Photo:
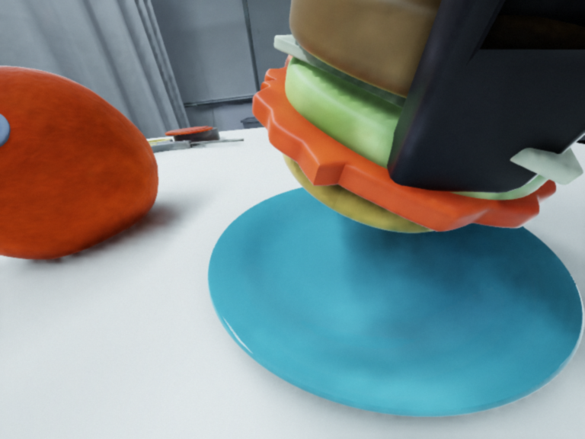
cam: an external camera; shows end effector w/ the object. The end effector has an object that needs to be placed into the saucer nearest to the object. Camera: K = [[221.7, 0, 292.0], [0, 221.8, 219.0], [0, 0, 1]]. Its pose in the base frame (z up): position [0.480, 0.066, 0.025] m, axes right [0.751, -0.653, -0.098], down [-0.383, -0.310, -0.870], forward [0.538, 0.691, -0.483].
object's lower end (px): (368, 166)
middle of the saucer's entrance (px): (356, 229)
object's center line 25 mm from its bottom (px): (408, 85)
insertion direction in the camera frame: [0.10, 0.87, 0.48]
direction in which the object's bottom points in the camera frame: [-0.16, 0.66, 0.74]
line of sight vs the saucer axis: 58°
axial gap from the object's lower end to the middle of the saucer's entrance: 1.9 cm
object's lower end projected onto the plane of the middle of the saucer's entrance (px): (365, 214)
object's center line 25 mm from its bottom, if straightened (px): (374, 80)

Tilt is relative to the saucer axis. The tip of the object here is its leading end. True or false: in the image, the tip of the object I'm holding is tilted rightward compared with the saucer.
False

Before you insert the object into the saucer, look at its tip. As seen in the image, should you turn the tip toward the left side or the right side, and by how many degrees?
The right side, 19 degrees

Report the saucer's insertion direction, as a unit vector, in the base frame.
[0.00, 0.00, -1.00]

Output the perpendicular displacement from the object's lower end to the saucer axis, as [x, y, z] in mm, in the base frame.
[-11.5, -4.0, 0.0]

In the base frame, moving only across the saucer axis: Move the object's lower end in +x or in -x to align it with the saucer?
-x

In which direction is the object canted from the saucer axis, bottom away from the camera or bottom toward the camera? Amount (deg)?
away, 15°

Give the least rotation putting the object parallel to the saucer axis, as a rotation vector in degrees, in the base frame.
[-24, 1, 0]

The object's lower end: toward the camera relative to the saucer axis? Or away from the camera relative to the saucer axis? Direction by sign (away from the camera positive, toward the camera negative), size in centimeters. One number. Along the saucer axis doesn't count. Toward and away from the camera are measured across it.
1.2

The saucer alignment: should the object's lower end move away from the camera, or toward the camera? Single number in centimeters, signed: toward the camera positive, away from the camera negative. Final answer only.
1.2

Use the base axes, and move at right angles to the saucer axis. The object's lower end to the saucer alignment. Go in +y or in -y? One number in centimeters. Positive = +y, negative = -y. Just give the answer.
-0.4
